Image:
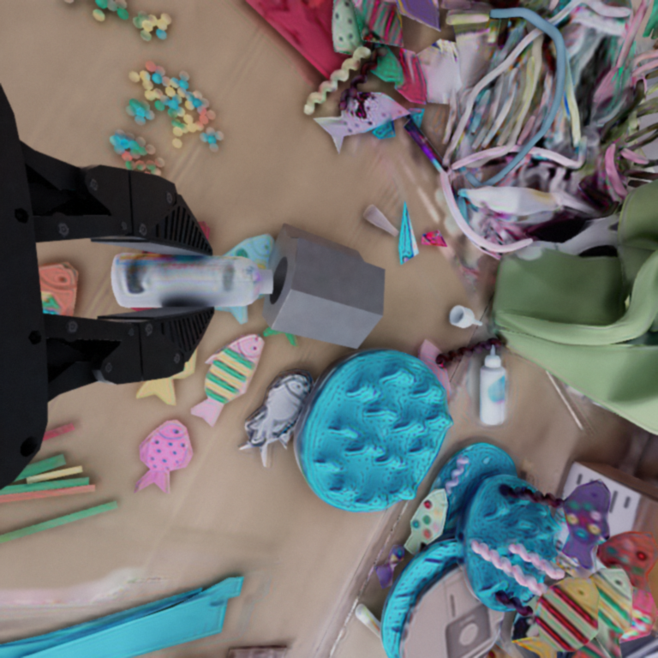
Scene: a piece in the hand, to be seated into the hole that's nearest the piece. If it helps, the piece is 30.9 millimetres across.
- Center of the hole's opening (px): (278, 280)
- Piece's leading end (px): (271, 281)
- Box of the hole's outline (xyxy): [269, 256, 287, 304]
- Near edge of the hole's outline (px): (284, 282)
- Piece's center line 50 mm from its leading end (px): (188, 281)
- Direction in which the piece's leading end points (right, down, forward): [0.95, -0.04, 0.30]
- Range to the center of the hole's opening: 21.5 cm
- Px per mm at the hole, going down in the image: 1.6
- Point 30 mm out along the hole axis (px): (231, 266)
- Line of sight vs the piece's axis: 82°
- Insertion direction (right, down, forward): [0.88, 0.22, 0.42]
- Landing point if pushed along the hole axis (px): (276, 283)
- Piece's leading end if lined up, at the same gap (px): (273, 279)
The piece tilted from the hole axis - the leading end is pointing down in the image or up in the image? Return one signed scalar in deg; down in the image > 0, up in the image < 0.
-16
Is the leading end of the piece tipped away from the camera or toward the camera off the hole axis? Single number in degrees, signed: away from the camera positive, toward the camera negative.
-5
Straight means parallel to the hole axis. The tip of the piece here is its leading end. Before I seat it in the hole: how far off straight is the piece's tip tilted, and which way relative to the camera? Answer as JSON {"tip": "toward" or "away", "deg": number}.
{"tip": "toward", "deg": 5}
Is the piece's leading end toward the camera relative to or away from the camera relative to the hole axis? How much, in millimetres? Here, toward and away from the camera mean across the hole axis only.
Unclear from this view: somewhere between 1.0 mm away and 12.0 mm away. I'd look again from closer, or from another side.
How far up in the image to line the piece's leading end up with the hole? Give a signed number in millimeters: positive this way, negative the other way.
2.0
